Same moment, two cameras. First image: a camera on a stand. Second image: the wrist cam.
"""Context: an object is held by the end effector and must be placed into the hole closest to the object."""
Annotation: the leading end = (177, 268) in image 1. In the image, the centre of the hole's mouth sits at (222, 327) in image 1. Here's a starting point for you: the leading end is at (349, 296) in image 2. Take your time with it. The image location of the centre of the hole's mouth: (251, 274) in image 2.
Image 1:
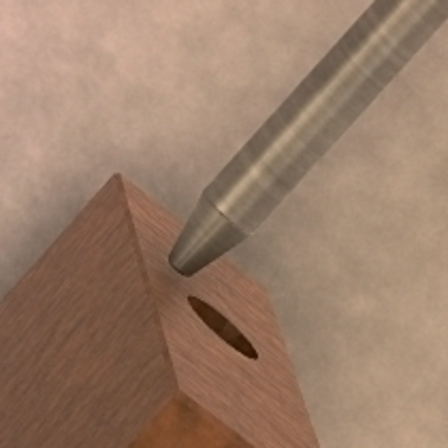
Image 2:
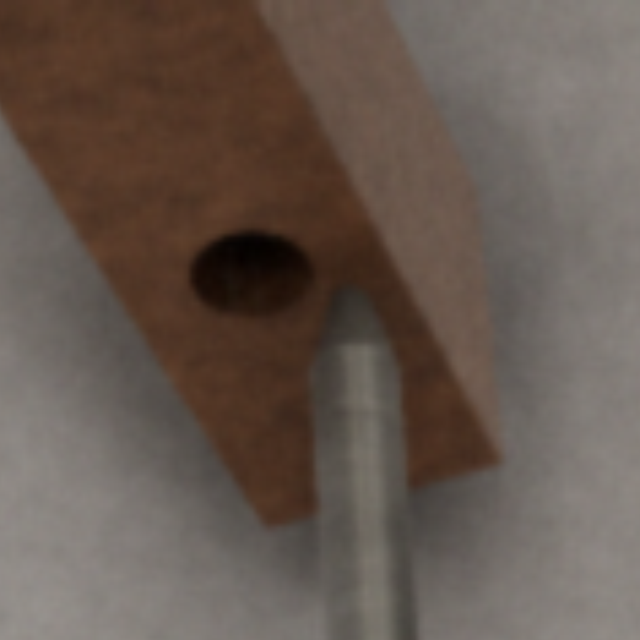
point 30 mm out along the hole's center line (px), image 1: (443, 82)
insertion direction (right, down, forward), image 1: [-0.66, 0.73, 0.15]
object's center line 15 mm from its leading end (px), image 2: (360, 464)
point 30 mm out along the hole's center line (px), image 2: (271, 627)
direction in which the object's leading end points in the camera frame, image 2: [-0.08, -0.85, 0.52]
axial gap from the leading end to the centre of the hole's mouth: 0.9 mm
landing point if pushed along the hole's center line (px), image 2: (348, 286)
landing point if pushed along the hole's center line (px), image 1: (170, 275)

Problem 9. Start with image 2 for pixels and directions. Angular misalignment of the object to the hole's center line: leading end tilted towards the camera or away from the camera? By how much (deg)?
1° away

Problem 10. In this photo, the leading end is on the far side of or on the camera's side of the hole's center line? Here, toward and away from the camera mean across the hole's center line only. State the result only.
far side

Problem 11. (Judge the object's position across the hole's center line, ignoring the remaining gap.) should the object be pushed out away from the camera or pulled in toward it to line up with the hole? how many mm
pulled in toward the camera, 1.7 mm

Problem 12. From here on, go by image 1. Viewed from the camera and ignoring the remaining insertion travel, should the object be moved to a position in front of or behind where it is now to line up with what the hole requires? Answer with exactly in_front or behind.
in_front

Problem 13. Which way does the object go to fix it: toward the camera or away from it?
Toward the camera, 1.8 mm.
